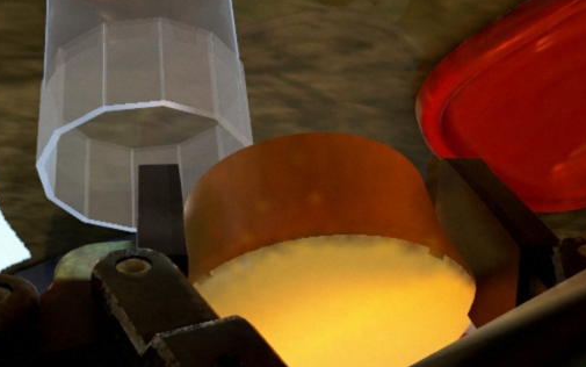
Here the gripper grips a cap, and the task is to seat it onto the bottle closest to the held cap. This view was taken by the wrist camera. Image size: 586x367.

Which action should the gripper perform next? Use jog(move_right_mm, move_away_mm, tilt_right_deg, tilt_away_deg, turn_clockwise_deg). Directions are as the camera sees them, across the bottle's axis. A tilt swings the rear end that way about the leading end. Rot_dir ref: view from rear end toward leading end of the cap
jog(-28.2, -8.7, 0, 3, 0)
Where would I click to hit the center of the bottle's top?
[147, 171]
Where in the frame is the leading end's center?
[303, 211]
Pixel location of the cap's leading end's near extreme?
[303, 131]
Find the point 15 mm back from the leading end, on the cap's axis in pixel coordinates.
[315, 280]
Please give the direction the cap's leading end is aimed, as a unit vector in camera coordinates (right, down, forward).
[-0.03, -0.72, 0.70]
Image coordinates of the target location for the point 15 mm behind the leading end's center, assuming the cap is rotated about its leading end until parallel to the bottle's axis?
[315, 282]
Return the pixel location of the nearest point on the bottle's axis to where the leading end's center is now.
[148, 198]
